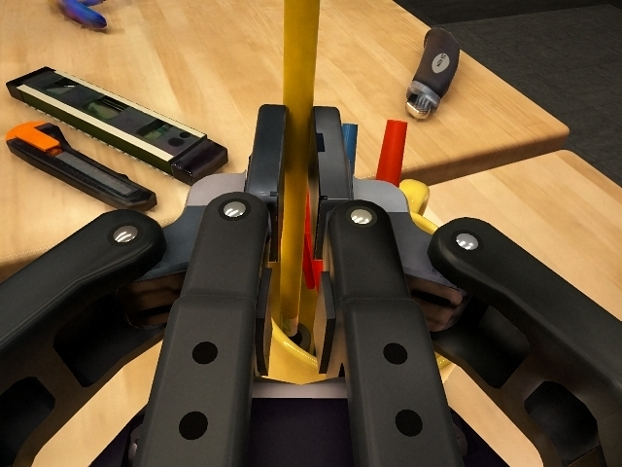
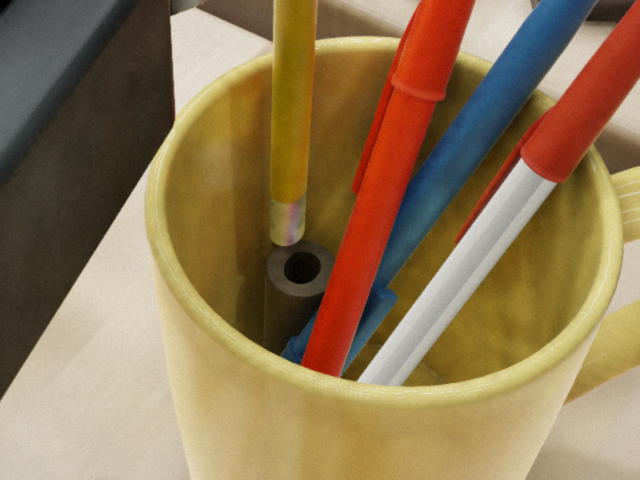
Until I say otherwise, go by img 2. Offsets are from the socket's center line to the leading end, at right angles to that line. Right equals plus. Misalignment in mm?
-4.0 mm
